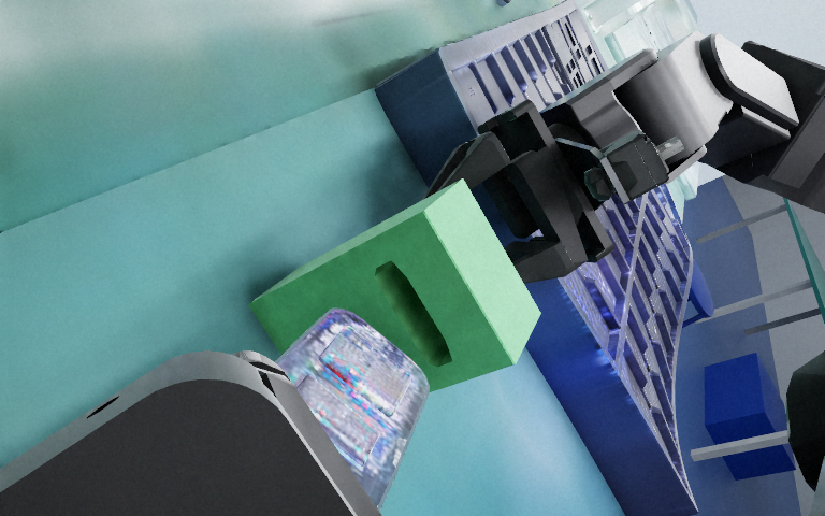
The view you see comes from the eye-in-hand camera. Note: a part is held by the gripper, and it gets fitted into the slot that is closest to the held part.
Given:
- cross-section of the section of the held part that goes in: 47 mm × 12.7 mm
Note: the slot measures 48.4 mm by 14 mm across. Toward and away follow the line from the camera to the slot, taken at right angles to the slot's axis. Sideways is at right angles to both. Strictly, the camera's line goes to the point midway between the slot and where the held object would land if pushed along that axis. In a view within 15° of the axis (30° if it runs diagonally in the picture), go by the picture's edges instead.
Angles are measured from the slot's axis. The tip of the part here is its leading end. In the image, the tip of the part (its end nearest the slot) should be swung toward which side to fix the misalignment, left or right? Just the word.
right

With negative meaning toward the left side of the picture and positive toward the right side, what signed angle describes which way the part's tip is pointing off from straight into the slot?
-4°

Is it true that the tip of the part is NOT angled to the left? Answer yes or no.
no

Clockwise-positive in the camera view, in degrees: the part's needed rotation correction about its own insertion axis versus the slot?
21°

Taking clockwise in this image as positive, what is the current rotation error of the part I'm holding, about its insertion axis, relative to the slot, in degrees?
-21°

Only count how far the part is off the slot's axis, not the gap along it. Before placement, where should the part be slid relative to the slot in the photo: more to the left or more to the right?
It should be slid more to the right.

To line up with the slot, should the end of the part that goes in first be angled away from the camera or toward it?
toward

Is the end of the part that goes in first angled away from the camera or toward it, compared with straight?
away

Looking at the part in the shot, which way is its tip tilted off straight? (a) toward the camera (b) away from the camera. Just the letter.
b

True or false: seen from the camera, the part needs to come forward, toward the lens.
True

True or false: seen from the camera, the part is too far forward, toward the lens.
False
